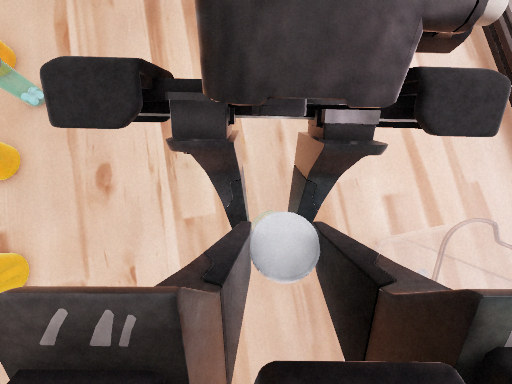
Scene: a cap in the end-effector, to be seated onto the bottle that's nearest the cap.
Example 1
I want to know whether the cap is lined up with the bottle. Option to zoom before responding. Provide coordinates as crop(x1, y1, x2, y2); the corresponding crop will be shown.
crop(230, 180, 360, 310)
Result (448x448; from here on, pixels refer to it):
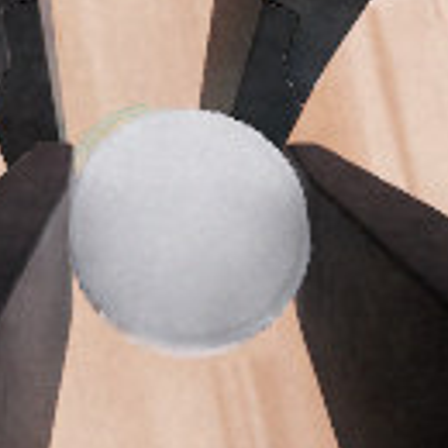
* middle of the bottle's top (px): (163, 198)
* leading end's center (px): (184, 235)
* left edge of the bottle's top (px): (70, 199)
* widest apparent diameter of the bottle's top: 189 px
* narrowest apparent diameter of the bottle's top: 182 px
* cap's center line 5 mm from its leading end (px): (187, 225)
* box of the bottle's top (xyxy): [72, 107, 254, 293]
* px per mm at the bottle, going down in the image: 8.2
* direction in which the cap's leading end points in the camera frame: [0.03, 0.43, 0.90]
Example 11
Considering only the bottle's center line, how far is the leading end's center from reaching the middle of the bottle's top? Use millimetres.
Hard to tell when looking along the axis: about 4 to 16 mm. A look from the side would help.
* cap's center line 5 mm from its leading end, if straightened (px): (191, 238)
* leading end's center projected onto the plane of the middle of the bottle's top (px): (173, 232)
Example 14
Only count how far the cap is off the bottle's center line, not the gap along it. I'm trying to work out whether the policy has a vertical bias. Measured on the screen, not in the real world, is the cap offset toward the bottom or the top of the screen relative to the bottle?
Bottom
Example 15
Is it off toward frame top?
No
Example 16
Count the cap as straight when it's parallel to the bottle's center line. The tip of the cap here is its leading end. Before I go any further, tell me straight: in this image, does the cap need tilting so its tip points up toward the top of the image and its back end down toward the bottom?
Yes
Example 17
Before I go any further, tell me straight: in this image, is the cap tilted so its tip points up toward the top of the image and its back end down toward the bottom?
No
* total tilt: 17 degrees
